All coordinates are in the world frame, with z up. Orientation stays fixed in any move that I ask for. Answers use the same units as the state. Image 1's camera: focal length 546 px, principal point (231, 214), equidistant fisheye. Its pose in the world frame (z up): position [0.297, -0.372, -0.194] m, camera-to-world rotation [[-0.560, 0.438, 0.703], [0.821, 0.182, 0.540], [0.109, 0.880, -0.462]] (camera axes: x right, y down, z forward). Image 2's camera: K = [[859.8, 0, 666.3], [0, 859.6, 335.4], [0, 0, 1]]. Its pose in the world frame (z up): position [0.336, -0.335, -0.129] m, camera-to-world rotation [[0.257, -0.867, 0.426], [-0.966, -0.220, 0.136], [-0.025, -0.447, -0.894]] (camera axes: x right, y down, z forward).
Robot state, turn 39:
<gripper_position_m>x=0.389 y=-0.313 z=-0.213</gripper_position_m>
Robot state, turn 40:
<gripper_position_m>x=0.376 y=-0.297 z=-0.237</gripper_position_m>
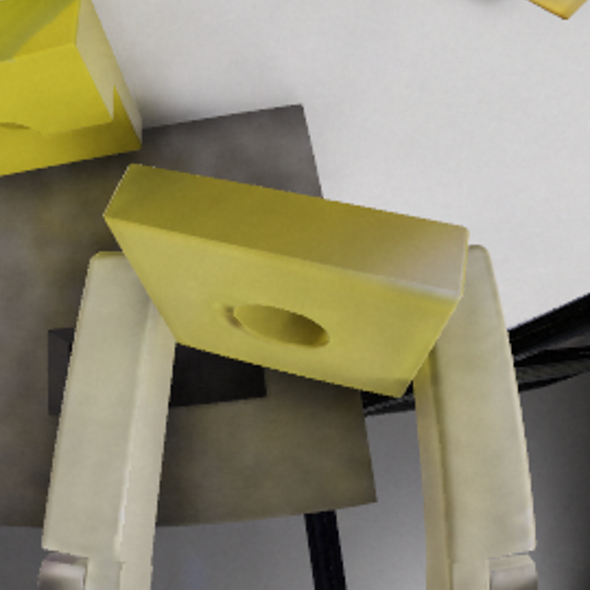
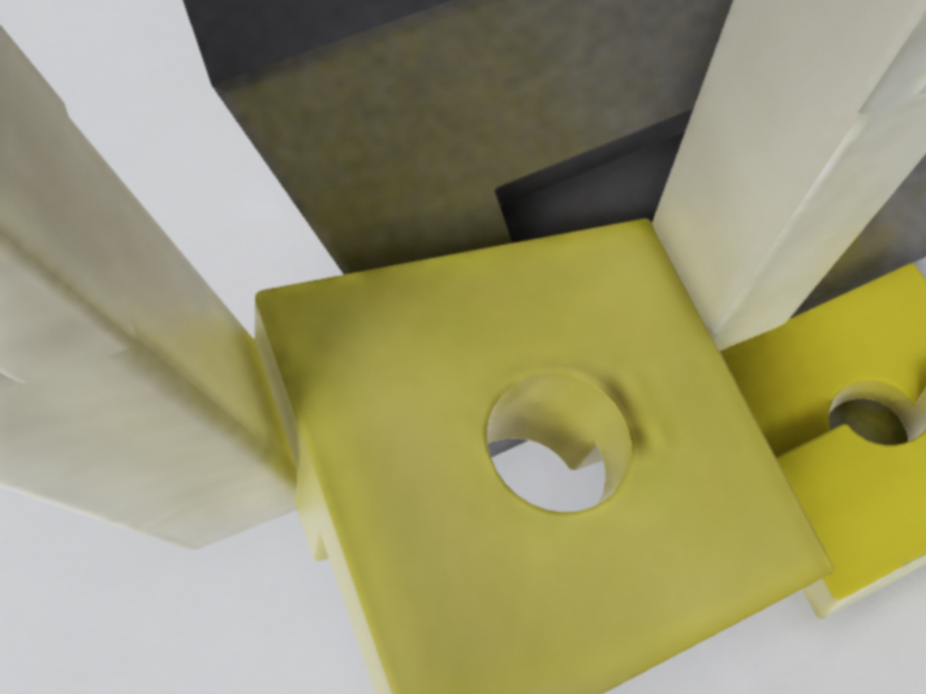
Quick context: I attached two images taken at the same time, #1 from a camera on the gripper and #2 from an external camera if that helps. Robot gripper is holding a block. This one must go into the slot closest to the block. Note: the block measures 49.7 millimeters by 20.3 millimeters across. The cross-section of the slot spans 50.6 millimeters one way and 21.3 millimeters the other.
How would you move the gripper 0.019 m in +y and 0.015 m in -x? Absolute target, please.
x=0.361 y=-0.278 z=-0.237

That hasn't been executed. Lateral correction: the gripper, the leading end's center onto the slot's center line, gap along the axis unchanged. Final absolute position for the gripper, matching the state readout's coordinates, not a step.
x=0.398 y=-0.322 z=-0.234

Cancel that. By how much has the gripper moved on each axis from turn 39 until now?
x=-0.013 y=0.016 z=-0.024
